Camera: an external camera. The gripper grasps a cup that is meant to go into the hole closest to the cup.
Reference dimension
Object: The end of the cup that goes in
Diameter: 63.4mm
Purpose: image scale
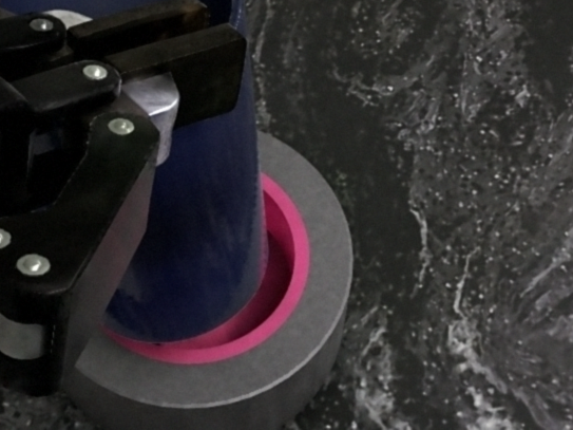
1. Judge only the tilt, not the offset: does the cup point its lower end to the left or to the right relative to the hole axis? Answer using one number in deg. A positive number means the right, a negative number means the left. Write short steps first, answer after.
Lower end at (173, 264)
50 mm back along its center line: (140, 159)
If it were straight, that would be at (168, 184)
The difference has a component of 27.1 px to the left
At about 3.56 px/mm, that's 27.1 / 3.56 = 7.6 mm
Its back end leans asin(7.6 / 50) = 9° that way, so its lower end points to the right
So: 9

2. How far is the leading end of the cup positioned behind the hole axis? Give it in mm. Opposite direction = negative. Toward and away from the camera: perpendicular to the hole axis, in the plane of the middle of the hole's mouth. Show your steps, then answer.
Lower end at (173, 264), hole at (191, 253)
Gap along the axis ≈ 9.9 mm
Pushed straight in, it lands at (174, 279)
Its miss has a component of 24.3 px toward the viewer
Scale that way ≈ 2.83 px/mm
Offset = 24.3 / 2.83 = 8.6 mm
So: -8.6

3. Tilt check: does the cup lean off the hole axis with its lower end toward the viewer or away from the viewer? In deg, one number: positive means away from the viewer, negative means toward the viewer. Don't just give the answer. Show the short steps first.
If it were straight, the cup would be seen about 27° from end-on
It's seen about 39° from end-on
Its back end leans 39 - 27 = 12° away from the viewer, so its lower end points toward the viewer
So: -12

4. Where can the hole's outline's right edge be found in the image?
(294, 247)

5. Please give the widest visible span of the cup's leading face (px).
193

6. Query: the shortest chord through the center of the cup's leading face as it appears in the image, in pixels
149

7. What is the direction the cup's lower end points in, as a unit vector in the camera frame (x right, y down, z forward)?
[0.12, 0.67, 0.73]
